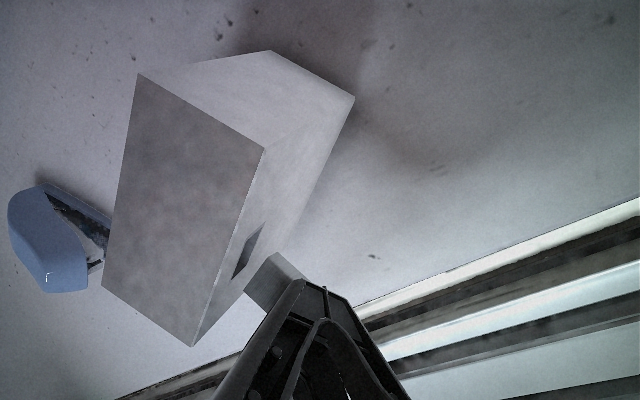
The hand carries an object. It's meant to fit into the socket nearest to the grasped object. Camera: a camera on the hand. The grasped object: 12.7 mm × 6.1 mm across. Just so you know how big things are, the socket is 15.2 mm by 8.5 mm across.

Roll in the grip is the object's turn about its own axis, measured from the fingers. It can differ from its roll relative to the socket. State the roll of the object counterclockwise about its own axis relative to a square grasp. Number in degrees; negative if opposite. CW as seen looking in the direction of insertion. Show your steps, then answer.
Across its leading end, its midline runs from (247, 287) to (272, 254)
Square in the fingers, that would run from (249, 286) to (271, 254)
So it's rolled about 7° clockwise
So: -7
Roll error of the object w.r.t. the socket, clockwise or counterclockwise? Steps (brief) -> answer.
Across its leading end, its midline runs from (247, 287) to (272, 254)
Matched to the socket, that would run from (250, 285) to (269, 256)
So it's rolled about 15° clockwise
So: clockwise
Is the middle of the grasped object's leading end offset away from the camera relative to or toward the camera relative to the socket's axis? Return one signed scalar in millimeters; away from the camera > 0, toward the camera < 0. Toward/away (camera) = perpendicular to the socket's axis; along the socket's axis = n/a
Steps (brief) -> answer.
Leading end at (259, 271), socket at (246, 254)
Gap along the axis ≈ 5.8 mm
Pushed straight in, it lands at (242, 259)
Its miss has a component of 0.1 px toward the camera
Scale that way ≈ 0.83 px/mm
Offset = 0.1 / 0.83 = 0.1 mm
So: -0.1
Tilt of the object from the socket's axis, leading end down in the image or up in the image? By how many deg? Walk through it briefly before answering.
Leading end at (259, 271)
10 mm back along its center line: (287, 296)
If it were straight, that would be at (291, 291)
The difference has a component of 6.4 px down in the image
At about 3.88 px/mm, that's 6.4 / 3.88 = 1.6 mm
Its tail end leans asin(1.6 / 10) = 9° that way, so its leading end points up in the image
So: up, 9 degrees
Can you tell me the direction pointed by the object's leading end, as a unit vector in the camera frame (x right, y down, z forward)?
[-0.75, -0.64, 0.19]
